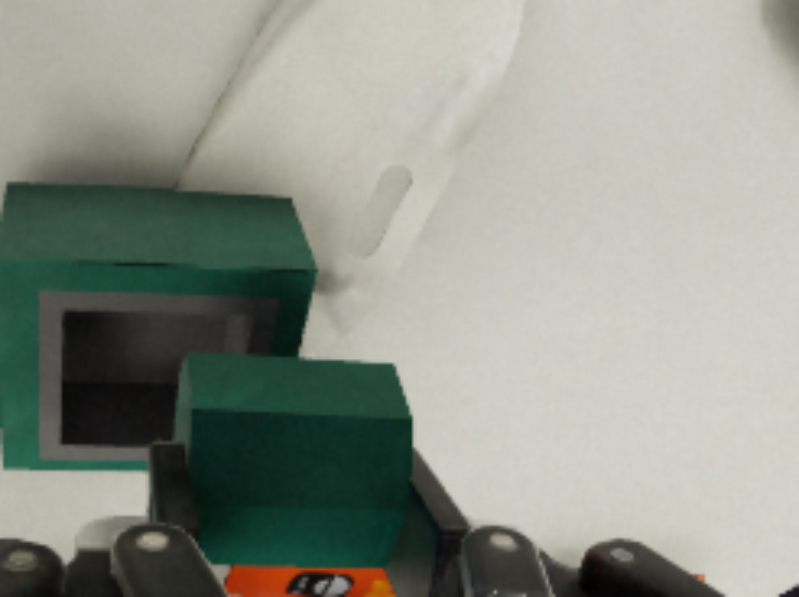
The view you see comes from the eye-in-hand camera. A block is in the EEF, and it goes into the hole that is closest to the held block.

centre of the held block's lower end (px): (271, 398)
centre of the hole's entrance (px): (151, 384)
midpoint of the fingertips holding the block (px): (280, 485)
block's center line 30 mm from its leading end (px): (288, 501)
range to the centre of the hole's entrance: 20.0 cm
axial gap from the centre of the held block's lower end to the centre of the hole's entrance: 13.5 mm
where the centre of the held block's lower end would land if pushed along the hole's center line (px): (262, 357)
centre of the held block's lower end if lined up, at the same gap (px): (155, 425)
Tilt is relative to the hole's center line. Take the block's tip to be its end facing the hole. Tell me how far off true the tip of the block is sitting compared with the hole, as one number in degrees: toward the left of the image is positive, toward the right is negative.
-3°
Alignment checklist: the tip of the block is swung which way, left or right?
right
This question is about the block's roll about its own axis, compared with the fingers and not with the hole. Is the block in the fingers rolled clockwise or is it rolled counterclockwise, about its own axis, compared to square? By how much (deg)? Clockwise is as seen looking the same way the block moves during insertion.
clockwise, 1 degree
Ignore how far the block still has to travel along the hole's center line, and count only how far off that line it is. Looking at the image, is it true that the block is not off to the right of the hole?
No
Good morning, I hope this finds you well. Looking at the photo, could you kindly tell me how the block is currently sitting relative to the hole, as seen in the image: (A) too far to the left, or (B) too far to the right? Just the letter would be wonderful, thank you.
B
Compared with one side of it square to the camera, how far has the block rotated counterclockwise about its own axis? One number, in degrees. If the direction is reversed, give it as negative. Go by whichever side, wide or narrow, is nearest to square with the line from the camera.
-16
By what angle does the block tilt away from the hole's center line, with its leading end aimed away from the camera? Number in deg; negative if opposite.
2
